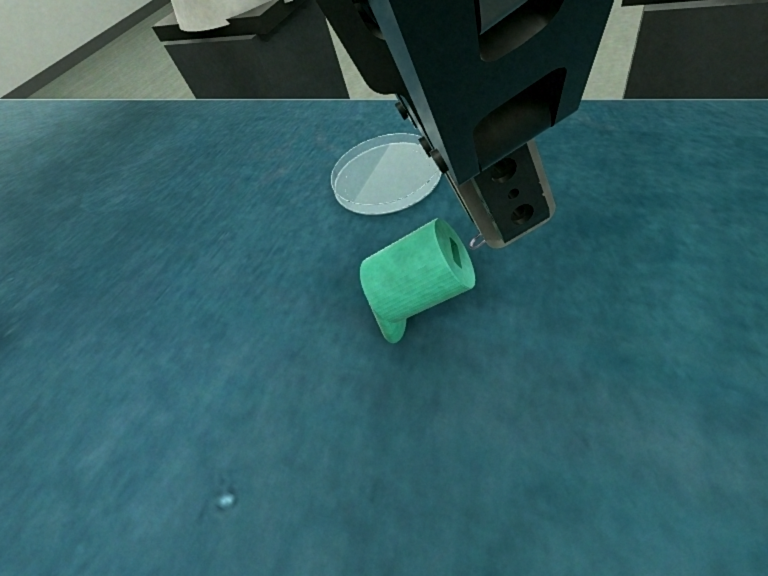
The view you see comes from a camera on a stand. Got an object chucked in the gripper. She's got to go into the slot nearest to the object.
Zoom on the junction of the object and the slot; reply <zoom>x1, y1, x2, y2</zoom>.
<zoom>410, 200, 510, 300</zoom>
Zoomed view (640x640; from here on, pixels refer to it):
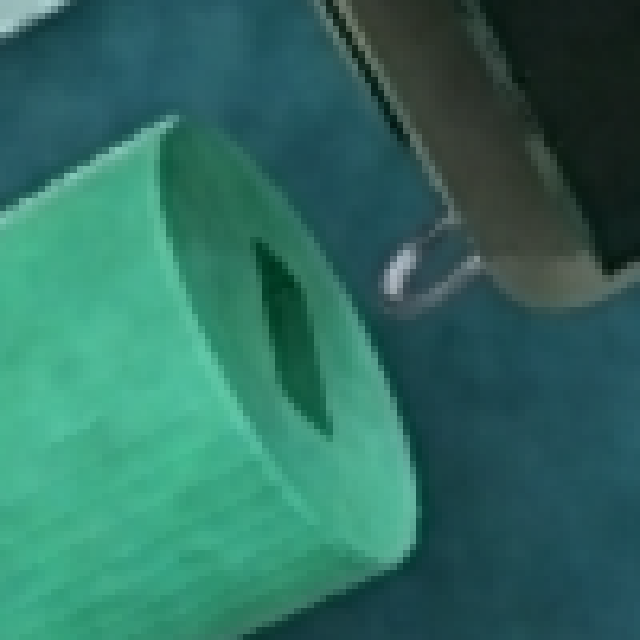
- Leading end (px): [381, 306]
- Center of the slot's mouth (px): [292, 337]
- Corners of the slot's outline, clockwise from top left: [250, 228], [303, 284], [335, 449], [280, 393]
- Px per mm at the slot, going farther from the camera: 5.4
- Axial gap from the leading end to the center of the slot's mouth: 6.4 mm
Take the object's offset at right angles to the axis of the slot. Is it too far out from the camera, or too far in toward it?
Too far in toward the camera, 4.6 mm.
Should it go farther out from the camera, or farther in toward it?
Farther out from the camera, 4.6 mm.
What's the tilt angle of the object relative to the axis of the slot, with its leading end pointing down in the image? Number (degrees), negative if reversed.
12
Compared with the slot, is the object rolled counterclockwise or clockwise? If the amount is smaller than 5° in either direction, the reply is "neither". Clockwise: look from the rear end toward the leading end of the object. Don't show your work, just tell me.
Clockwise
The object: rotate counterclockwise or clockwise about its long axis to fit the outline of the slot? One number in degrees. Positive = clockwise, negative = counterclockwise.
-21
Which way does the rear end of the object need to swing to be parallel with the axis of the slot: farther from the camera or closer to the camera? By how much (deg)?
Closer, 7°
